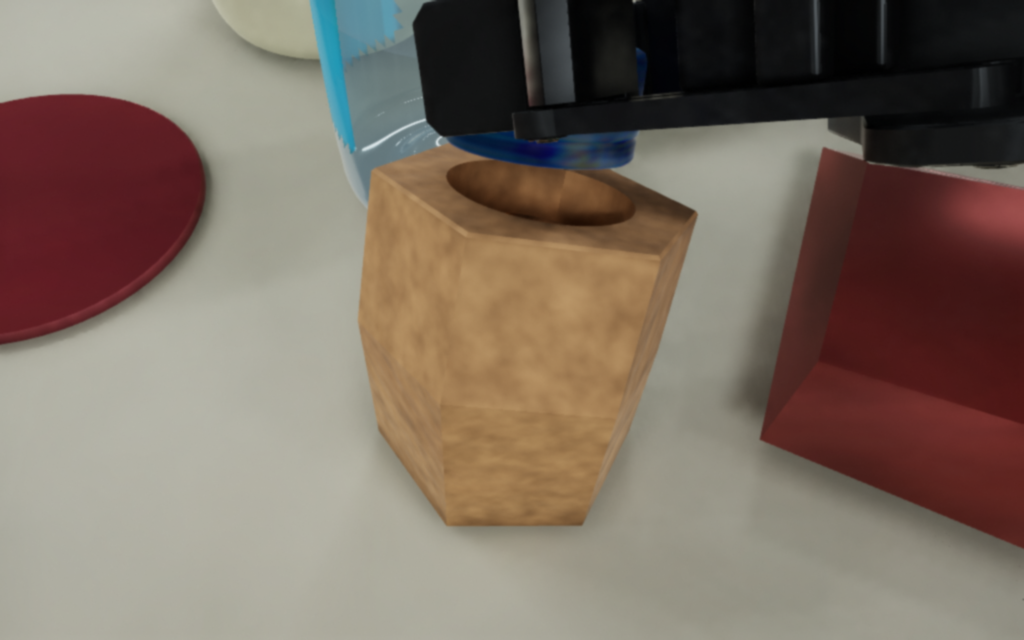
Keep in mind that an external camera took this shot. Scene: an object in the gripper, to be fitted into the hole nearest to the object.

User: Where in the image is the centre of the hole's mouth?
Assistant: [541, 190]
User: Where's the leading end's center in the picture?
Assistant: [538, 147]
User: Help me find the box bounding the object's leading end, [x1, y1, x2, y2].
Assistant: [444, 128, 633, 170]
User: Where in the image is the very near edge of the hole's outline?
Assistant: [536, 220]
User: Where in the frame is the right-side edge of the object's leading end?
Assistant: [632, 159]
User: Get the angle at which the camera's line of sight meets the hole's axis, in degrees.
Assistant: 73
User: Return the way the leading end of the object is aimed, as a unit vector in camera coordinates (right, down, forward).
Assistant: [-0.11, 0.91, 0.40]
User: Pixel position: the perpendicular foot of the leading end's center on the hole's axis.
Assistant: [549, 150]
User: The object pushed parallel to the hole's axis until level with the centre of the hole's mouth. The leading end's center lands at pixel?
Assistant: [531, 187]
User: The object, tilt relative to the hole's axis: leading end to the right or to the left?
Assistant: right
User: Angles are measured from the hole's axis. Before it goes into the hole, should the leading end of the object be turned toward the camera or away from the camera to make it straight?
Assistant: away
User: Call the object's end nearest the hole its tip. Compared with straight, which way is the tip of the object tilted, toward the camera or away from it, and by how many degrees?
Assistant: Toward the camera, 3°
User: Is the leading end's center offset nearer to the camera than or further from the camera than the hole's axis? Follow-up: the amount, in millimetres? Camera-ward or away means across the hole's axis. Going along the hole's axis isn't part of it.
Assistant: 0.5 mm further
